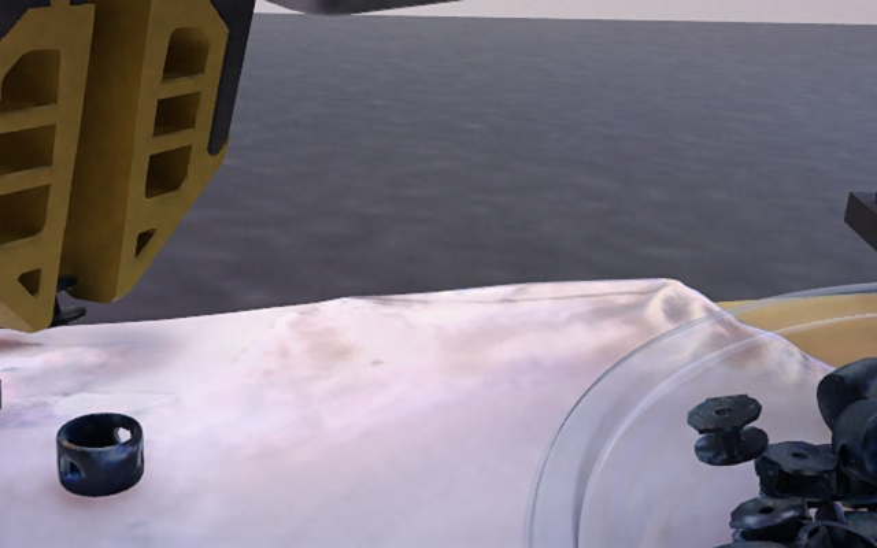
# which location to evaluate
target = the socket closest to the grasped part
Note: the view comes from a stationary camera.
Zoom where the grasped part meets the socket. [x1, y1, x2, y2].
[0, 260, 220, 480]
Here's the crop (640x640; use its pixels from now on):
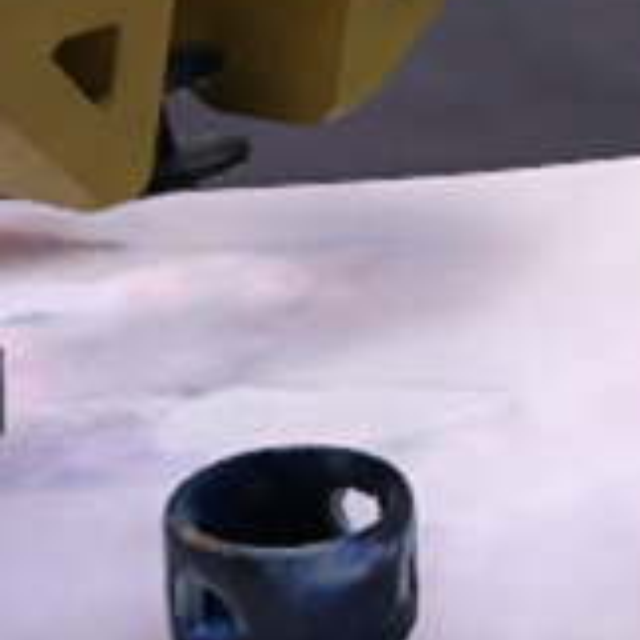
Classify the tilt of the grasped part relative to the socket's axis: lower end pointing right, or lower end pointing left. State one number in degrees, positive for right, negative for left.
10
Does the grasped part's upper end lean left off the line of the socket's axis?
yes
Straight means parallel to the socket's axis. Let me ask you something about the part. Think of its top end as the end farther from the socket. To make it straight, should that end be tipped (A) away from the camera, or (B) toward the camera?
B
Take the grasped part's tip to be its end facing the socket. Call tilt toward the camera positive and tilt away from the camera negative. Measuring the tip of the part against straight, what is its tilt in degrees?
+12°
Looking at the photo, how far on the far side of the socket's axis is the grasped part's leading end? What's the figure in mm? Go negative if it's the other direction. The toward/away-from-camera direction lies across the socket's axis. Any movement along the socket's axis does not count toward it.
4
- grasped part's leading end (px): (149, 178)
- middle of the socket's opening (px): (289, 497)
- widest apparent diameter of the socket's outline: 207 px
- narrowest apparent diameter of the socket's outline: 95 px
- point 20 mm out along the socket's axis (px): (276, 224)
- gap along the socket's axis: 22 mm
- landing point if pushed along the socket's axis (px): (167, 477)
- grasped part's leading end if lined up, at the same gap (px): (275, 197)
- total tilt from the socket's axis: 15°
